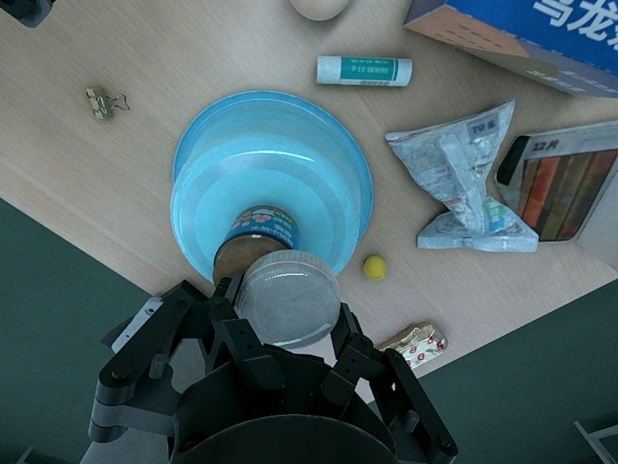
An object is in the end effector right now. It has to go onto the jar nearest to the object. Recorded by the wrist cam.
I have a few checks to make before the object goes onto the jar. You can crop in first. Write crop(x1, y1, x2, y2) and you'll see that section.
crop(170, 140, 440, 410)
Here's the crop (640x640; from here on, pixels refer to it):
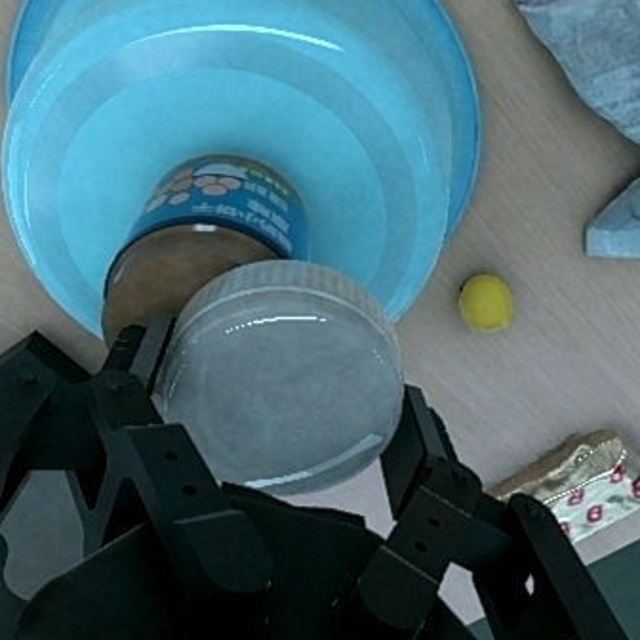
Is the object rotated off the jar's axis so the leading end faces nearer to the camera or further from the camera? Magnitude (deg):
Further, 5°
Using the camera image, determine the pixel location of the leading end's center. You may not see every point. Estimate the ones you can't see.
x=285, y=358
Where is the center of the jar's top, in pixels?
x=199, y=334
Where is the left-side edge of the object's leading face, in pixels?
x=171, y=341
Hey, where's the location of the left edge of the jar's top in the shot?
x=100, y=318
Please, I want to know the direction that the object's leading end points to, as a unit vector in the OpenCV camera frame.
[-0.02, -0.42, 0.91]
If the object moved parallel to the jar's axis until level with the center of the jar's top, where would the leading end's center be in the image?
x=287, y=339
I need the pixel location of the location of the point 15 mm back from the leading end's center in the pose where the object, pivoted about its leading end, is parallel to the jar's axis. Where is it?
x=282, y=394
